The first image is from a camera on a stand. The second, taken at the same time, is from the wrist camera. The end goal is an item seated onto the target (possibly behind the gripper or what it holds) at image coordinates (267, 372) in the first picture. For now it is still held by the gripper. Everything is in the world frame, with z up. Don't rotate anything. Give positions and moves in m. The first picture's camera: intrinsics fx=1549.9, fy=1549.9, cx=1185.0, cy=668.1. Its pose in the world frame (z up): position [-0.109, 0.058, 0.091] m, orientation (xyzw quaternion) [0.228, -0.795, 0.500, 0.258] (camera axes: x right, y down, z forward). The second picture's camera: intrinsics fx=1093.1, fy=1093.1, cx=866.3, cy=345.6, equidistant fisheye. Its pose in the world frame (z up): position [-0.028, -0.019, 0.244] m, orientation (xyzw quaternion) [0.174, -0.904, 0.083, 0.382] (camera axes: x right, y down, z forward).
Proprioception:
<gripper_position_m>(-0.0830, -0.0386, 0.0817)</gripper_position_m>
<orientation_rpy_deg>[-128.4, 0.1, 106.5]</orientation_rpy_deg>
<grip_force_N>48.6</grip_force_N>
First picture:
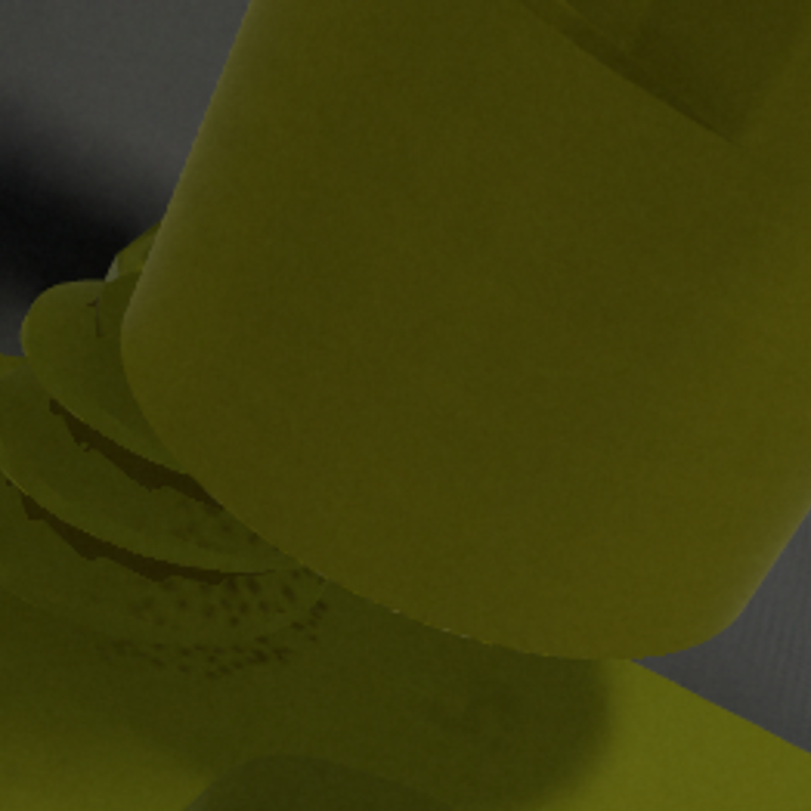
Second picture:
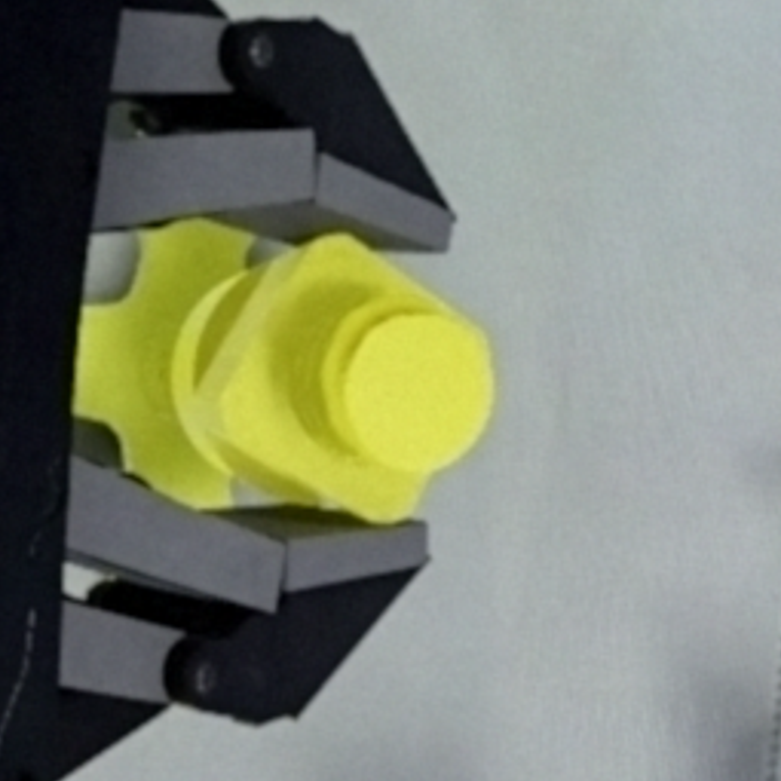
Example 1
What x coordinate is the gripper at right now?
-0.0830
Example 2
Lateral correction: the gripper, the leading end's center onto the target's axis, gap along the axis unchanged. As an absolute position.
(-0.0710, -0.0347, 0.0817)
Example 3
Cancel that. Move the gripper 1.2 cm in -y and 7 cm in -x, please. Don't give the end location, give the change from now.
(-0.0700, -0.0120, 0.0000)
